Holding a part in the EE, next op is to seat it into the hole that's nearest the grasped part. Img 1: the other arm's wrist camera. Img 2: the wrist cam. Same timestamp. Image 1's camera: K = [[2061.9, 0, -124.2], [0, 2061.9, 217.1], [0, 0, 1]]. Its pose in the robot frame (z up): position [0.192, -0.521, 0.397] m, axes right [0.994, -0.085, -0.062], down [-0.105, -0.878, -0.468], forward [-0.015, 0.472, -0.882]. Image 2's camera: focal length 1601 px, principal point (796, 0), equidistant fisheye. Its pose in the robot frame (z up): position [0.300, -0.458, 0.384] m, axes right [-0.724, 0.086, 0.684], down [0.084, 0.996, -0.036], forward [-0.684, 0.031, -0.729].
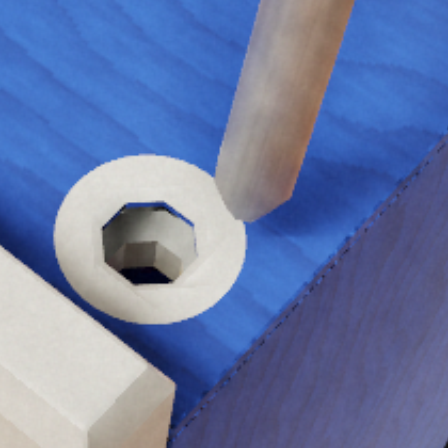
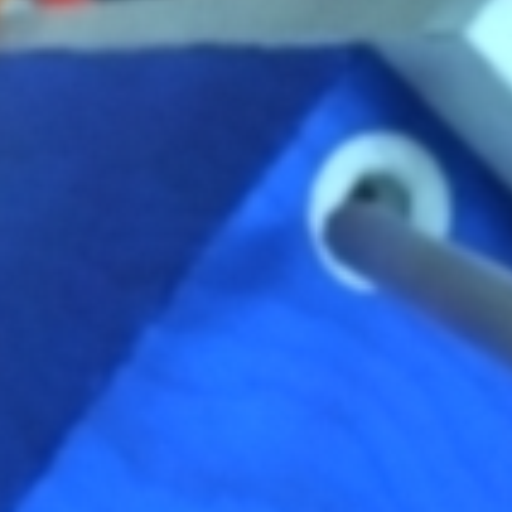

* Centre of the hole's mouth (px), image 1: (149, 238)
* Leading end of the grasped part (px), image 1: (244, 209)
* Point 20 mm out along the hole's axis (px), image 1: (162, 131)
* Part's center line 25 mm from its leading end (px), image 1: (297, 33)
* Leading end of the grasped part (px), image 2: (334, 222)
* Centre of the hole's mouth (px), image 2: (381, 212)
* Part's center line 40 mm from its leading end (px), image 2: (505, 317)
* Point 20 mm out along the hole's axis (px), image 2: (472, 226)
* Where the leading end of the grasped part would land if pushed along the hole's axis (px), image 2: (315, 219)
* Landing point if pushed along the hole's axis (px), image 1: (239, 233)
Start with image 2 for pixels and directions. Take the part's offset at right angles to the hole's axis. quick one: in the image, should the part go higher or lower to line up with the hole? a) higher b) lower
a
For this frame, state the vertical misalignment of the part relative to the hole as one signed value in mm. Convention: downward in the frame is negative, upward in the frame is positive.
-2.0 mm
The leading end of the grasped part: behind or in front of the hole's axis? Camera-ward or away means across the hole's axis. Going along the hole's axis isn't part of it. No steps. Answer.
In front
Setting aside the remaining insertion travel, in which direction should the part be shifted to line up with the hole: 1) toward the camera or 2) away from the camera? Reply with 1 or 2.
2
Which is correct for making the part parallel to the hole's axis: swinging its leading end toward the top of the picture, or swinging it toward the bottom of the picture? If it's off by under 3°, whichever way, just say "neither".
Down
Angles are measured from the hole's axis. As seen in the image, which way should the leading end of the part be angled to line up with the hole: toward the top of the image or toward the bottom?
bottom
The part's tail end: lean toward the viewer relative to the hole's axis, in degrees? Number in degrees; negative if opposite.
3
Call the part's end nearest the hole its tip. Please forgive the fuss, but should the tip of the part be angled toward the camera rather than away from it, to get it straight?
Yes
